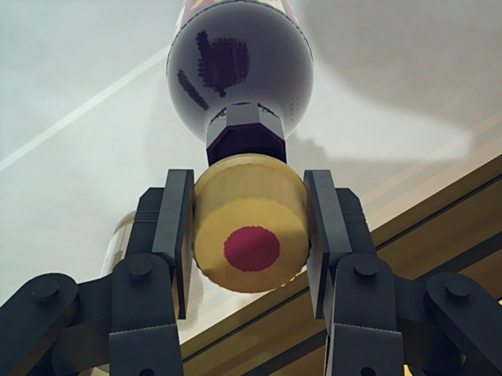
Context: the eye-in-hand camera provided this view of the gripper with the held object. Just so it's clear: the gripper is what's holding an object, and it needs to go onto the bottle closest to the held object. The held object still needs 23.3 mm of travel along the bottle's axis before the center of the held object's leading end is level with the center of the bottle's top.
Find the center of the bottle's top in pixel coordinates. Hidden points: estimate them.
(247, 160)
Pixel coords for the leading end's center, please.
(249, 207)
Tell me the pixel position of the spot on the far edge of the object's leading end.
(252, 255)
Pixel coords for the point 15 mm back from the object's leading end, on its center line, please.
(251, 237)
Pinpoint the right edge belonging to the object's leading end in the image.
(308, 203)
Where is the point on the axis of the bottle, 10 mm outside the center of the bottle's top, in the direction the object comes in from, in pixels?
(248, 175)
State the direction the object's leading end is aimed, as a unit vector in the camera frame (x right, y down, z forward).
[-0.04, -0.50, 0.87]
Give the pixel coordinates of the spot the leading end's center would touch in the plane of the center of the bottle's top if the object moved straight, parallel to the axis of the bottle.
(246, 167)
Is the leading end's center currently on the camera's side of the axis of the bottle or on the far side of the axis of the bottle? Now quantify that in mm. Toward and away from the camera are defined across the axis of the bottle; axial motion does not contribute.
far side, 2 mm
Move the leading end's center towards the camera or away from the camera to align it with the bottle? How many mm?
towards, 2 mm
